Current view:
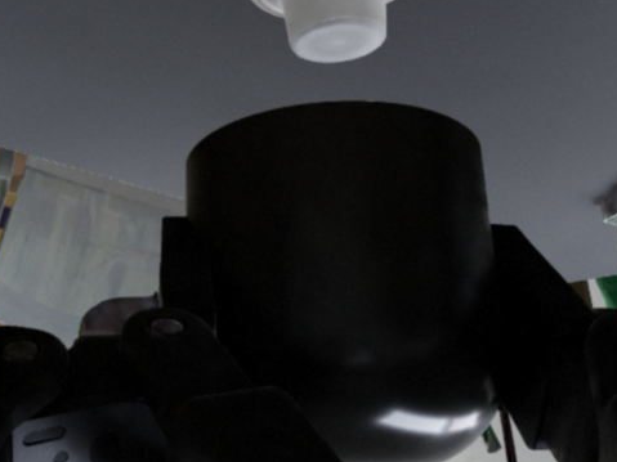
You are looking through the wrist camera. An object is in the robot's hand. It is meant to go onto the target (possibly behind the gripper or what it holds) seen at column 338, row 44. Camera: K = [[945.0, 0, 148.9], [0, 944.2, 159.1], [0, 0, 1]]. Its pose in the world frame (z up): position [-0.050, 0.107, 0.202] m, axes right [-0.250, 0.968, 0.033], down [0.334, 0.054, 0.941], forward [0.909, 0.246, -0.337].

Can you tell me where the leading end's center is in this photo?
(329, 165)
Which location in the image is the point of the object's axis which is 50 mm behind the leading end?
(348, 453)
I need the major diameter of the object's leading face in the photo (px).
296 px
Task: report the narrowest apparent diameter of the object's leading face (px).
114 px
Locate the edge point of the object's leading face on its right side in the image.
(480, 154)
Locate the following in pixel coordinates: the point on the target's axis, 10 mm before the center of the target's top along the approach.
(343, 93)
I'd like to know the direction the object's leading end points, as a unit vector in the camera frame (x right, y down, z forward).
[0.02, -0.92, 0.40]
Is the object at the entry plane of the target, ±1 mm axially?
No
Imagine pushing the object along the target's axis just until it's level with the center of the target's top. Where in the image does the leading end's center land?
(318, 55)
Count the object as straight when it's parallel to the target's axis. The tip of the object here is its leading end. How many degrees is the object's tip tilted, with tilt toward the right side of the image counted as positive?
2°
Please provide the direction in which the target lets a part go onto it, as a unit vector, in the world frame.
[0.00, 0.00, -1.00]
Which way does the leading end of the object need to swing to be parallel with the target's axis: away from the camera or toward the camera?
Toward
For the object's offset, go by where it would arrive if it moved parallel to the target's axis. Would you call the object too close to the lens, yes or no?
No
